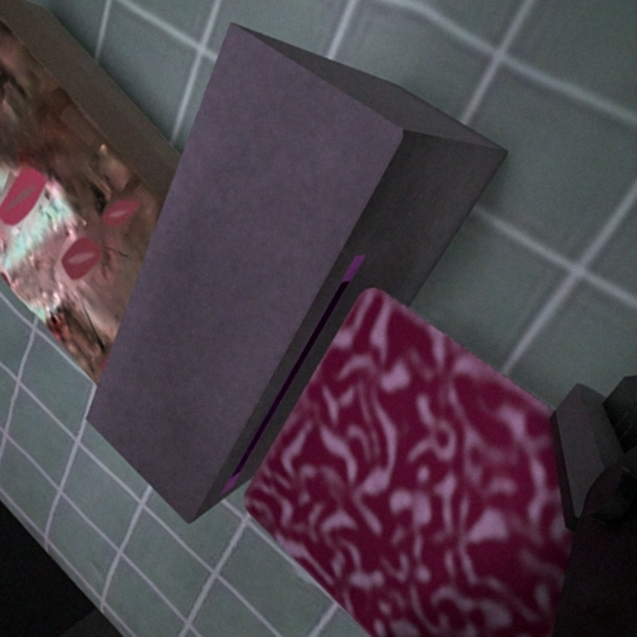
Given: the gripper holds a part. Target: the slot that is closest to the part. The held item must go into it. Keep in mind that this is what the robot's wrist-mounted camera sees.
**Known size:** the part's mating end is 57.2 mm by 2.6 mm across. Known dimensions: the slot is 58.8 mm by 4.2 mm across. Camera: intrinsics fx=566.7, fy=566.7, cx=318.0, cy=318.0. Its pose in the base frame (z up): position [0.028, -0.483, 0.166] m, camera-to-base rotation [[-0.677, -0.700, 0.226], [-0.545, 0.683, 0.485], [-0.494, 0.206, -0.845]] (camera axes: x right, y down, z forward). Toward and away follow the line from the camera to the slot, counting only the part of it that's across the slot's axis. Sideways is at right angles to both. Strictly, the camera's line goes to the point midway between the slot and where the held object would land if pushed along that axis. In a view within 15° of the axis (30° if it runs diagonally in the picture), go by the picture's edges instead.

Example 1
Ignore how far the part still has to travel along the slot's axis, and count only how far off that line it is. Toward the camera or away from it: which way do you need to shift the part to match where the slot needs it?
Away

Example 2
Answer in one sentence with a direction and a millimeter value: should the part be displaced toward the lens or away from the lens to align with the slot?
It should be displaced 8.7 mm away from the lens.

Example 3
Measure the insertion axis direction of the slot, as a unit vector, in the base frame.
[0.99, 0.15, 0.00]

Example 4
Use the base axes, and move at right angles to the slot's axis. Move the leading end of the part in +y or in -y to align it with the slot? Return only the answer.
+y

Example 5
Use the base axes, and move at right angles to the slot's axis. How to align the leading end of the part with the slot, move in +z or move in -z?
-z

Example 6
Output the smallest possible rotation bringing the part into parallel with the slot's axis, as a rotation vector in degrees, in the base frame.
[1, -5, -3]

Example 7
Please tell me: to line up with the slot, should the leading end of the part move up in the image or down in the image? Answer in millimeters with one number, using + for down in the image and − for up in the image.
0.4

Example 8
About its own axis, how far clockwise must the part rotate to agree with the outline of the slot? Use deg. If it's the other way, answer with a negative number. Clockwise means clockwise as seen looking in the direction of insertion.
-8

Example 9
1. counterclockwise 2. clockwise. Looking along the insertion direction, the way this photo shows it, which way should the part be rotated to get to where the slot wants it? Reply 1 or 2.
1

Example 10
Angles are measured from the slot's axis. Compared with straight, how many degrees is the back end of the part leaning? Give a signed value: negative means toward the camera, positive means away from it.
-6°

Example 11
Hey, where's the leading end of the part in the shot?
(300, 399)

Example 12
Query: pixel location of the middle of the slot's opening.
(285, 388)

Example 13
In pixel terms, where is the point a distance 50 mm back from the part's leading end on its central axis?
(513, 581)

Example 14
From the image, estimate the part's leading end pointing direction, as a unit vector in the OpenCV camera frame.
[-0.73, -0.56, 0.39]

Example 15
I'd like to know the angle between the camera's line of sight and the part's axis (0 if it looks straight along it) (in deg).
71 degrees

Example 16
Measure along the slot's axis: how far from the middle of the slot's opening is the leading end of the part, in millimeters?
6.5 mm

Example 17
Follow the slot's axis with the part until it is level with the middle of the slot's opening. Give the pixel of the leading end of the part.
(277, 379)

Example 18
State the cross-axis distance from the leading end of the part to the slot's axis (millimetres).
8.7 mm
